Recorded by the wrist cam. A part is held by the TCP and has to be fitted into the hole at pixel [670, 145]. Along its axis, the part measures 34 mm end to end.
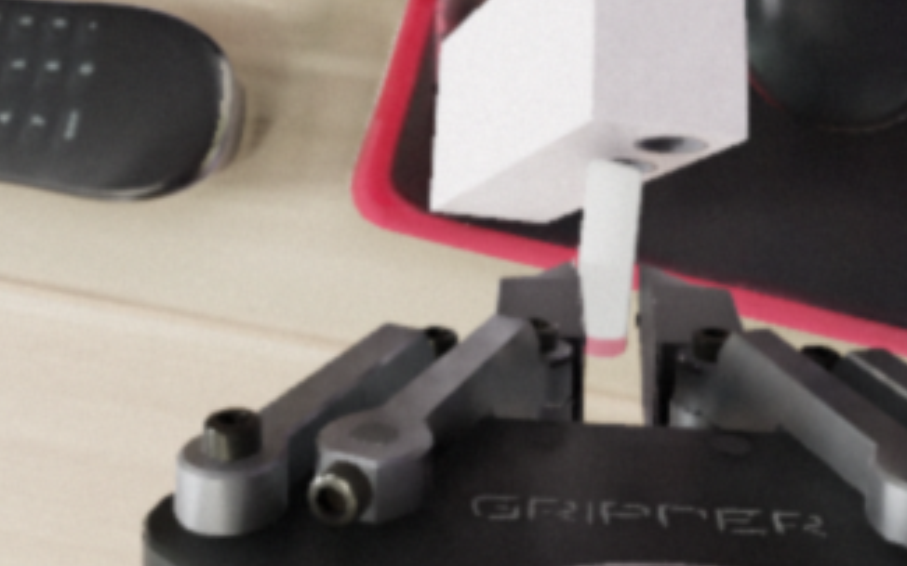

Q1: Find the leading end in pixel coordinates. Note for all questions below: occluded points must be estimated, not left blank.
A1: [616, 162]

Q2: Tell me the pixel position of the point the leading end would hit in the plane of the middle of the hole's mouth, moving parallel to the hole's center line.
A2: [616, 152]

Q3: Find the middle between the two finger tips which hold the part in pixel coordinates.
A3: [603, 269]

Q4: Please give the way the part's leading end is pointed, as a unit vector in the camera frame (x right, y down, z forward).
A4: [0.11, -0.99, 0.10]

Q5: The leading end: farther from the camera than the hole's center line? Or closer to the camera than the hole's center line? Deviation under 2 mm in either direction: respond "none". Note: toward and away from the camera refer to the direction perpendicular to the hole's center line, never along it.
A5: farther

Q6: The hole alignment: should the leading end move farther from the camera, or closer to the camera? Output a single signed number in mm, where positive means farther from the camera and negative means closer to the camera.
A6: -6.3

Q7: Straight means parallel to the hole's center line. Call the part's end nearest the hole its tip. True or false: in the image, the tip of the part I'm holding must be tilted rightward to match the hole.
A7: False

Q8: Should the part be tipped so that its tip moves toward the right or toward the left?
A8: Its tip should move toward the left.

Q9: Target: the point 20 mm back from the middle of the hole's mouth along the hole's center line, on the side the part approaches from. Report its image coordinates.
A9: [670, 260]

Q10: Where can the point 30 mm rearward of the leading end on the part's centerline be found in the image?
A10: [598, 330]

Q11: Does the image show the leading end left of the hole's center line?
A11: yes

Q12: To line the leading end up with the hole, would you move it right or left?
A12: right

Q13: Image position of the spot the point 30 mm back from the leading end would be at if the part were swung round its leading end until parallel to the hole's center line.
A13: [613, 334]

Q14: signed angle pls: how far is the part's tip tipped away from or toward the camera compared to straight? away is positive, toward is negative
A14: -15°

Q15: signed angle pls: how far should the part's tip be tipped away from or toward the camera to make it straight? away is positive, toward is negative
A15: +15°

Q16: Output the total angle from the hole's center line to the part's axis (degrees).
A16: 16°
